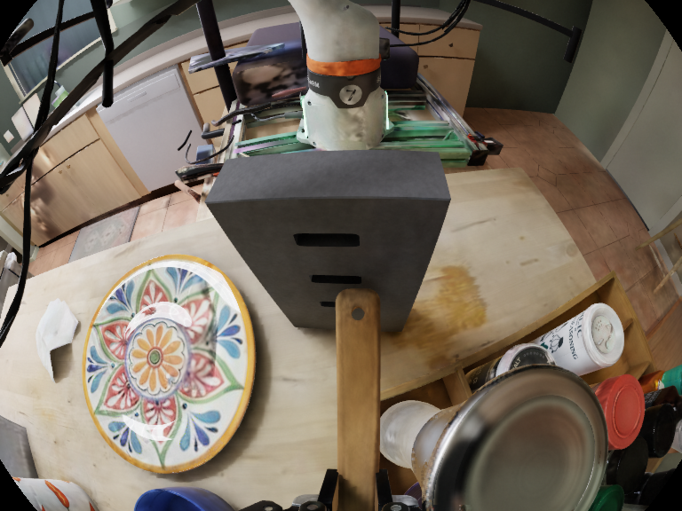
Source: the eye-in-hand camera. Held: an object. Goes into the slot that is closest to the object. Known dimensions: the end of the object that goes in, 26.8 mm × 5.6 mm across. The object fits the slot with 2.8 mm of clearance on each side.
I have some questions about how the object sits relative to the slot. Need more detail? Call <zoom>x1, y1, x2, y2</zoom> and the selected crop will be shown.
<zoom>280, 230, 520, 470</zoom>
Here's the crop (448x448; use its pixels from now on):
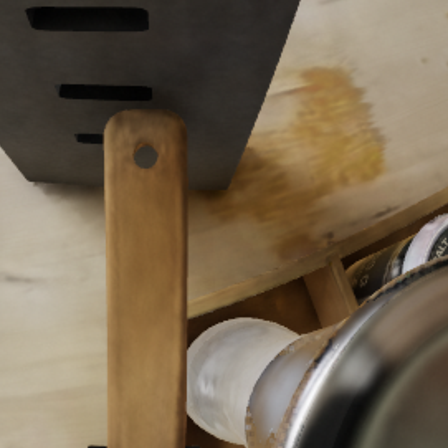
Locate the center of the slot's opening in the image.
[103, 92]
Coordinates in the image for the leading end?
[145, 111]
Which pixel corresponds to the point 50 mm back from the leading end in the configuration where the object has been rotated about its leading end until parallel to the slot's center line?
[136, 264]
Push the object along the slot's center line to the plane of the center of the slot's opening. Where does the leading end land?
[146, 94]
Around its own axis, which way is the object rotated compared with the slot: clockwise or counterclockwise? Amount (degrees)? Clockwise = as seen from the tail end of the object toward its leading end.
Counterclockwise, 1 degree
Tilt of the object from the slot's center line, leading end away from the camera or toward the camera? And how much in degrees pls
Toward, 8 degrees
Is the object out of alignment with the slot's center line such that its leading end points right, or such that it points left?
Left
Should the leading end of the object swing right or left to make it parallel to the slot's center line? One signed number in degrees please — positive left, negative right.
-4
